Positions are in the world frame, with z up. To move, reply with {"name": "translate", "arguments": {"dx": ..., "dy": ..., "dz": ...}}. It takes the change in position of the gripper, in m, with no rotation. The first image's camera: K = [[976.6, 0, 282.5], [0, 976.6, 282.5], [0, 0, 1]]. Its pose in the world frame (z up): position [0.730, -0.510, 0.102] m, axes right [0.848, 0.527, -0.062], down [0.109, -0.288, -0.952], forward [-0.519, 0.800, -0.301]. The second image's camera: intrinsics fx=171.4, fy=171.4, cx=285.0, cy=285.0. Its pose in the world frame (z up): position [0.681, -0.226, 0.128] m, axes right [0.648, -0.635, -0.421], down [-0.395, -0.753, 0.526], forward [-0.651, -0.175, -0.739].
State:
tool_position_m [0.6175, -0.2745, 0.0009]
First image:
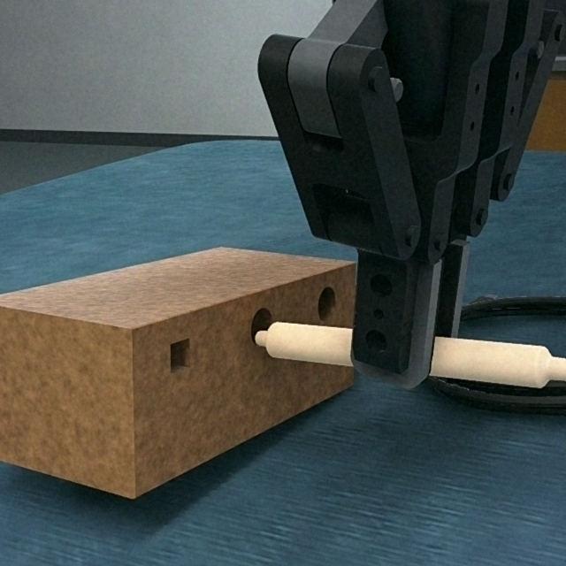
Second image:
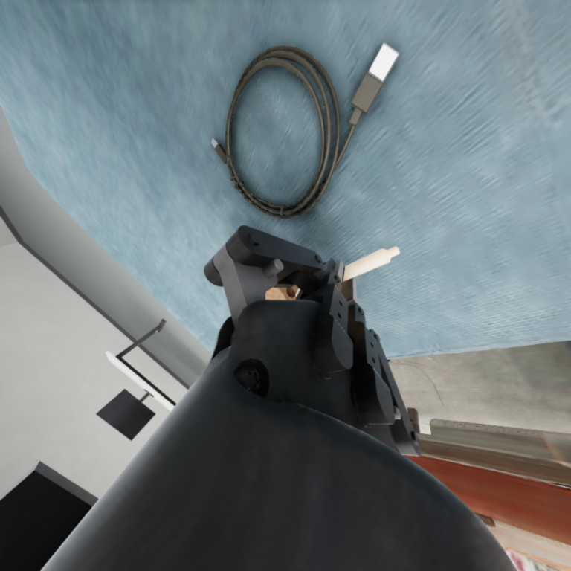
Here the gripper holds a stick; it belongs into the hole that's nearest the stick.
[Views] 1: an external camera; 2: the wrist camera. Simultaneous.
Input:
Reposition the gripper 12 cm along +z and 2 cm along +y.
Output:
{"name": "translate", "arguments": {"dx": 0.0000, "dy": 0.0200, "dz": 0.1200}}

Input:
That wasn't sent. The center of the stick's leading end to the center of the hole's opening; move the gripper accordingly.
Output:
{"name": "translate", "arguments": {"dx": -0.0027, "dy": 0.0065, "dz": 0.0010}}
